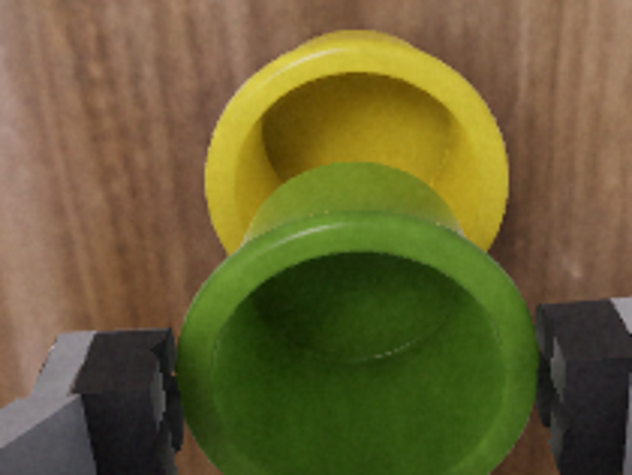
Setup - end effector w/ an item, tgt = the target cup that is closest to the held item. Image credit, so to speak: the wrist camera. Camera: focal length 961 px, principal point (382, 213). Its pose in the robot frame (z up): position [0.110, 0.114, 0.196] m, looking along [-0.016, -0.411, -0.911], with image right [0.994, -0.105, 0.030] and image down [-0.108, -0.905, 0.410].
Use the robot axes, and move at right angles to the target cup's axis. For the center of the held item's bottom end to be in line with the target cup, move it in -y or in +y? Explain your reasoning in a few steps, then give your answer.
Move right ≈ 0.7 mm, along [0.99, -0.11, 0.00]
Move away from the camera ≈ -9.0 mm, along [-0.11, -0.99, 0.00]
y: 0.7 × -0.11 + -9.0 × -0.99 = 8.8 mm
Final answer: +y
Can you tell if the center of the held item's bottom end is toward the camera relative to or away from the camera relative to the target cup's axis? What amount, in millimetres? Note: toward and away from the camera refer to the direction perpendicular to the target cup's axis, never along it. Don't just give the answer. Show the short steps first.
Leading end at (354, 265), target cup at (357, 192)
Gap along the axis ≈ 11.3 mm
Pushed straight in, it lands at (354, 237)
Its miss has a component of 44.8 px away from the camera
Scale that way ≈ 4.99 px/mm
Offset = 44.8 / 4.99 = 9.0 mm
Final answer: Away, 9.0 mm
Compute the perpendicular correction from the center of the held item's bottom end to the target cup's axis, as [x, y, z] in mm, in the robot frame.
[1.6, 8.9, 0.0]
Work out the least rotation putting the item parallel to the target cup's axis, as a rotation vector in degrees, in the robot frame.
[0, -1, 0]
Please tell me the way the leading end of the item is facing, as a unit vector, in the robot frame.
[-0.01, 0.00, -1.00]
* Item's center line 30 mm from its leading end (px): (358, 360)
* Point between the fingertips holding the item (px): (357, 352)
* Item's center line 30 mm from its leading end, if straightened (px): (355, 360)
